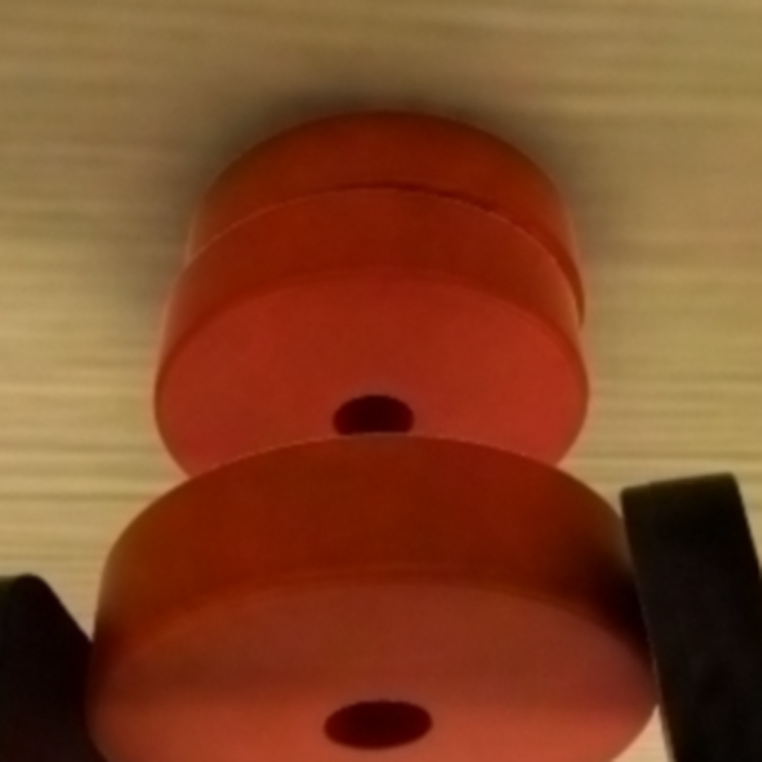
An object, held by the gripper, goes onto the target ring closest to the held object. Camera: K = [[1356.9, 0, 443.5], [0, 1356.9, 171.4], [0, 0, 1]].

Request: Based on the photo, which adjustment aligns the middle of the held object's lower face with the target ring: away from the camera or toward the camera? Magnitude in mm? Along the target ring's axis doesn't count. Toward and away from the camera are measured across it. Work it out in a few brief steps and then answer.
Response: Leading end at (373, 585), target ring at (373, 421)
Gap along the axis ≈ 20.6 mm
Pushed straight on, it lands at (369, 350)
Its miss has a component of 70.8 px toward the camera
Scale that way ≈ 7.62 px/mm
Offset = 70.8 / 7.62 = 9.3 mm
Answer: away, 9.3 mm
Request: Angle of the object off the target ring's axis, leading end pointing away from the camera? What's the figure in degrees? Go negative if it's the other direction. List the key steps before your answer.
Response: If it were straight, the object would be seen about 60° from end-on
It's seen about 60° from end-on
Its back end leans 60 - 60 = 0°
Answer: 0
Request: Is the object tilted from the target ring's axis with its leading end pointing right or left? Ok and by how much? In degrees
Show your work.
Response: Leading end at (373, 585)
10 mm back along its center line: (377, 729)
If it were straight, that would be at (375, 729)
The difference has a component of 1.8 px right
At about 15.94 px/mm, that's 1.8 / 15.94 = 0.1 mm
Its back end leans asin(0.1 / 10) = 1° that way, so its leading end points left
Answer: left, 1°
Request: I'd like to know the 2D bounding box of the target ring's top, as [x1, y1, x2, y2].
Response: [153, 274, 591, 539]
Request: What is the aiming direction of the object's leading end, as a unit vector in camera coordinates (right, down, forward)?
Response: [-0.06, -0.69, 0.72]
